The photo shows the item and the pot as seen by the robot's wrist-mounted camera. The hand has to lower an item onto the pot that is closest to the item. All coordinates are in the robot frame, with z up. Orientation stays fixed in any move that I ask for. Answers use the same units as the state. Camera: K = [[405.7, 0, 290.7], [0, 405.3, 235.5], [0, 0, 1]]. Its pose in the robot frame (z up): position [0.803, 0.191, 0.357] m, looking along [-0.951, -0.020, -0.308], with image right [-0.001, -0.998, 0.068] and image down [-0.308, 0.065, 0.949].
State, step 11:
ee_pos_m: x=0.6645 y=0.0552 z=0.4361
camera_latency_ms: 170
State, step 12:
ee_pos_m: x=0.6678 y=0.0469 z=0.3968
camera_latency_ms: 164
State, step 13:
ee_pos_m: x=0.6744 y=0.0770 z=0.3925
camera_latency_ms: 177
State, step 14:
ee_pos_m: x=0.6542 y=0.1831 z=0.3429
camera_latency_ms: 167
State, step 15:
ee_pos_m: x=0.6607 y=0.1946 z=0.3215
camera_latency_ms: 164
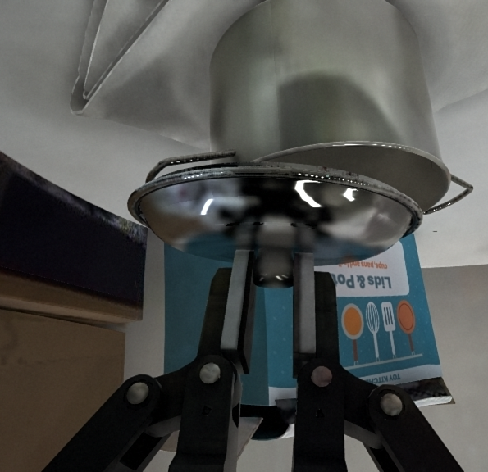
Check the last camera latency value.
164 ms
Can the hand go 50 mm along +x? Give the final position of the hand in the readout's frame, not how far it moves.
x=0.7107 y=0.1946 z=0.3215
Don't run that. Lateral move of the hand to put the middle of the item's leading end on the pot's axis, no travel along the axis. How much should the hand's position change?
x=-0.0132 y=-0.0194 z=0.0000
